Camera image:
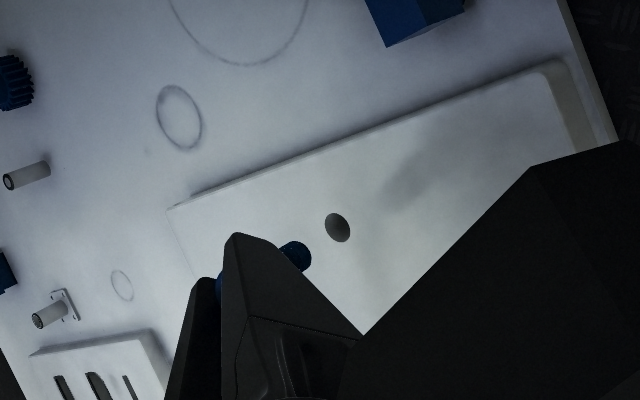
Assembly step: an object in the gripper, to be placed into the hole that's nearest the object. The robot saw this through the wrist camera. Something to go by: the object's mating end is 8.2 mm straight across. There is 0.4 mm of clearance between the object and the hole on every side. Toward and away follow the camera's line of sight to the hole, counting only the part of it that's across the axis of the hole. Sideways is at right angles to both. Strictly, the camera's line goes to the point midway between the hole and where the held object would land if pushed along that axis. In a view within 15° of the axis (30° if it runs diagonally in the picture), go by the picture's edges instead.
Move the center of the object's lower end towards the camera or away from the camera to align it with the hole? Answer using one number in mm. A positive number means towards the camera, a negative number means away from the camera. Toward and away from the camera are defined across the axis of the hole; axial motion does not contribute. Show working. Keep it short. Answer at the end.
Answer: Leading end at (297, 255), hole at (337, 227)
Gap along the axis ≈ 27.7 mm
Pushed straight in, it lands at (358, 215)
Its miss has a component of 24.9 px towards the camera
Scale that way ≈ 2.54 px/mm
Offset = 24.9 / 2.54 = 9.8 mm
=> -9.8
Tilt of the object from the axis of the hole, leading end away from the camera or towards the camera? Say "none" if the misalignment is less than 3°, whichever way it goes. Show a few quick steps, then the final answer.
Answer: If it were straight, the object would be seen about 48° from end-on
It's seen about 34° from end-on
Its rear end leans 48 - 34 = 14° towards the camera, so its leading end points away from the camera
=> Away
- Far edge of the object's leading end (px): (286, 263)
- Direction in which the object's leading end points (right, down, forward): [0.44, -0.23, 0.87]
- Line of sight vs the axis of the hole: 44°
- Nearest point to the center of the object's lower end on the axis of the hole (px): (275, 268)
